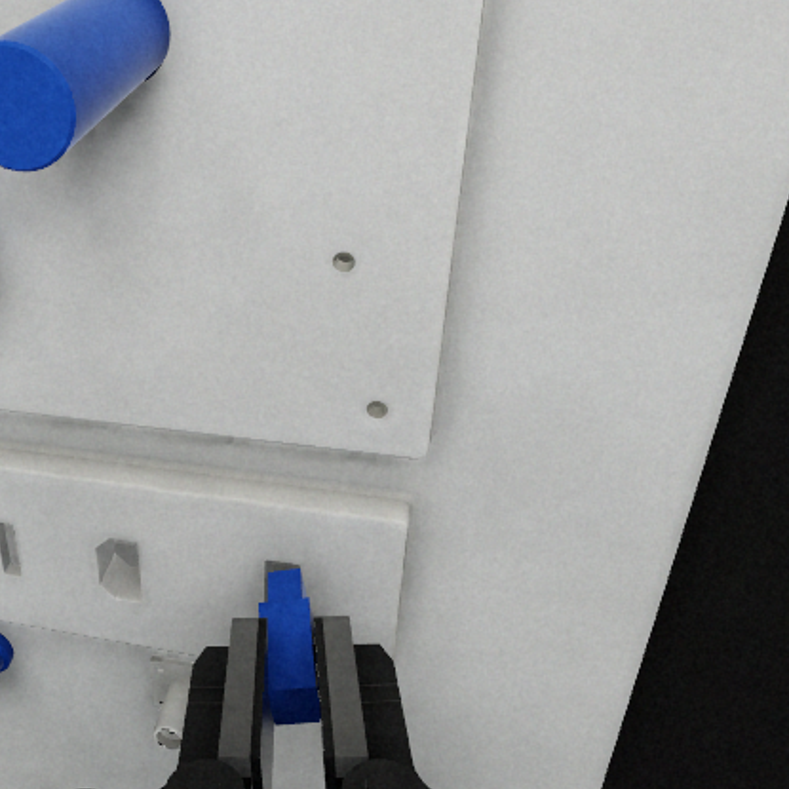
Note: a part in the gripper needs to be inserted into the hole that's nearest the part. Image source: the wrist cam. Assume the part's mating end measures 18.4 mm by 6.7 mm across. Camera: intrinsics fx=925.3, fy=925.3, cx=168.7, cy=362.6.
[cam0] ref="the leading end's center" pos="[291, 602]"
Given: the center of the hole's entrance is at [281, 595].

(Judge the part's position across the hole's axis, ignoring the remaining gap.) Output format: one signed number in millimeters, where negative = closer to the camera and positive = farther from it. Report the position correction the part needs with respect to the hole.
6
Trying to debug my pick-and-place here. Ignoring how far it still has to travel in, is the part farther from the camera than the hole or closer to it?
Closer
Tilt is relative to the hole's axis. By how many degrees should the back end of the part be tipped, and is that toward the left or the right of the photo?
10°, toward the left.
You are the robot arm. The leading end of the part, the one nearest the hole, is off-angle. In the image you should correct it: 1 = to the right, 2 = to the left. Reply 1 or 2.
1
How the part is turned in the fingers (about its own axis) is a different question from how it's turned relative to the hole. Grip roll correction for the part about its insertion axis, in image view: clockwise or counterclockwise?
clockwise
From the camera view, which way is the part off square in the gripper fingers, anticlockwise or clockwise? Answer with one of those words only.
anticlockwise
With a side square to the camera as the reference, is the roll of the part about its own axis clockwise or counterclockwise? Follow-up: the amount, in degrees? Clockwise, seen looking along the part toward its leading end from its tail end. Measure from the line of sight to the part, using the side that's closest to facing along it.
counterclockwise, 8°
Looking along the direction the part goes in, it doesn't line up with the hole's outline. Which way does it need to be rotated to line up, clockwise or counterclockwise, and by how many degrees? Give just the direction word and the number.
clockwise 11
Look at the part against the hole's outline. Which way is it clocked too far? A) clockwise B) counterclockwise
B
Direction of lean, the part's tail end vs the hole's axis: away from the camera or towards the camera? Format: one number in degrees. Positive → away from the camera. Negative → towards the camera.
-1
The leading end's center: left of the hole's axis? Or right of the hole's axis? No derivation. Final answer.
right
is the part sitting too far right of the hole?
yes
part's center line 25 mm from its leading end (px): [295, 703]
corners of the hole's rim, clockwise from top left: [264, 559], [300, 565], [297, 630], [264, 624]
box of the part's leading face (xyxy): [267, 568, 315, 635]
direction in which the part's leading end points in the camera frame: [0.09, -0.52, 0.85]
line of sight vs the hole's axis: 46°
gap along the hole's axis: 7 mm
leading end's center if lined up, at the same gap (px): [276, 620]
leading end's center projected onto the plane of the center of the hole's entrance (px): [297, 578]
